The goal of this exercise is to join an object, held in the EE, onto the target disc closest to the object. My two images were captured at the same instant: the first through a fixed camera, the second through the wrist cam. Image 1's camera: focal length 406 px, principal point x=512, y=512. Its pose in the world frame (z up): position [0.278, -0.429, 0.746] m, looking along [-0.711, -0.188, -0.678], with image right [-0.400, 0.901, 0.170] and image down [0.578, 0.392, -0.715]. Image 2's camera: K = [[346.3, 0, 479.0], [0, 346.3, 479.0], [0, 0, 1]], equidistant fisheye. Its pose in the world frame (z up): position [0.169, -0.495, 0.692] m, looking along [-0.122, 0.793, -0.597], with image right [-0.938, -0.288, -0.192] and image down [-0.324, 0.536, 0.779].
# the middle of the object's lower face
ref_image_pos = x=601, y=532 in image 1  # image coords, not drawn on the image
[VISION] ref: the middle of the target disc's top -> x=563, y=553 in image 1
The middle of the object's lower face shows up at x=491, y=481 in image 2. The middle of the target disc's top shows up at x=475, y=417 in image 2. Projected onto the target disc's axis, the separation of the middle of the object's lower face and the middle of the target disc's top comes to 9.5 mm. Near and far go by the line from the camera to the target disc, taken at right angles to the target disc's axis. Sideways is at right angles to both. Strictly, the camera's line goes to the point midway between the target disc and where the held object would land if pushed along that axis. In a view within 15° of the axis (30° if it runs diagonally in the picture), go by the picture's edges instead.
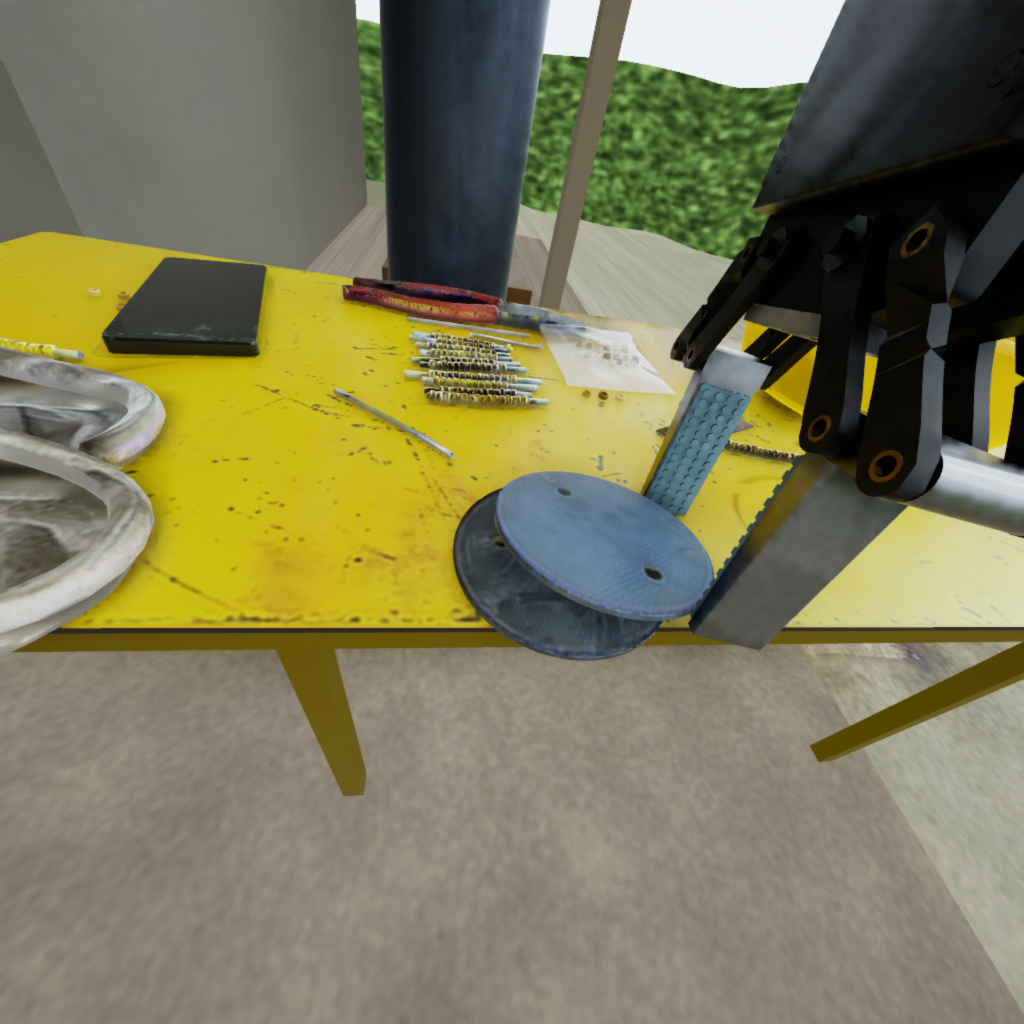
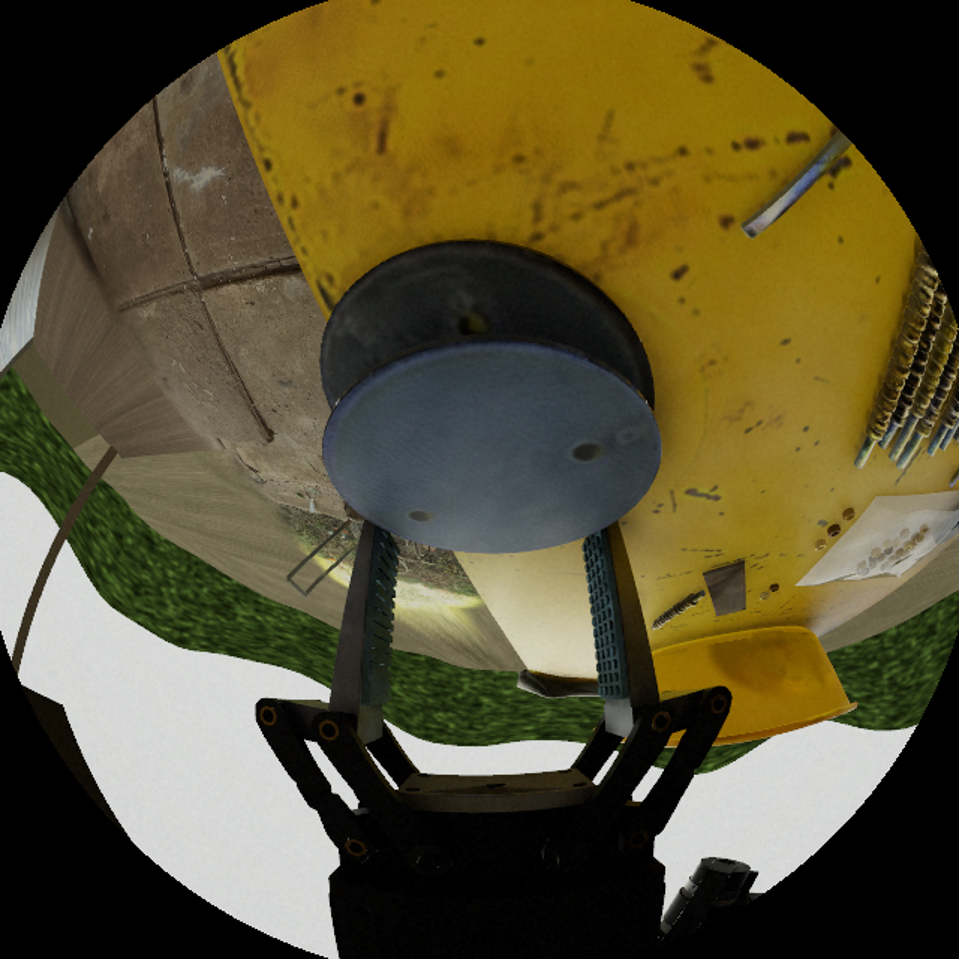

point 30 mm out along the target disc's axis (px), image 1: x=585, y=497
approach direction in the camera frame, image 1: [-0.17, 0.72, 0.68]
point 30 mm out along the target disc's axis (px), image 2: x=445, y=518
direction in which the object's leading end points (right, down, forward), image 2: [0.02, -0.82, 0.57]
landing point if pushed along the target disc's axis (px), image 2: x=497, y=454
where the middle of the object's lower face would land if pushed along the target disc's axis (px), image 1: x=594, y=548
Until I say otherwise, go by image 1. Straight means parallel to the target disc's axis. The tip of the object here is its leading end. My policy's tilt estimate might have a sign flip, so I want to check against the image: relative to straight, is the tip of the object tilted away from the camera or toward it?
The tip is tilted toward the camera.
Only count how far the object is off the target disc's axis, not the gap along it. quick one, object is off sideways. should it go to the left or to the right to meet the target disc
to the left
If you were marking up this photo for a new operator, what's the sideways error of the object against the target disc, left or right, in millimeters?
Right, 10.6 mm
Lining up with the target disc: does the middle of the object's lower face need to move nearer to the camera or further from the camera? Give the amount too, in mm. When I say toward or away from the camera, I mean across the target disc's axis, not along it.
nearer, 9.7 mm
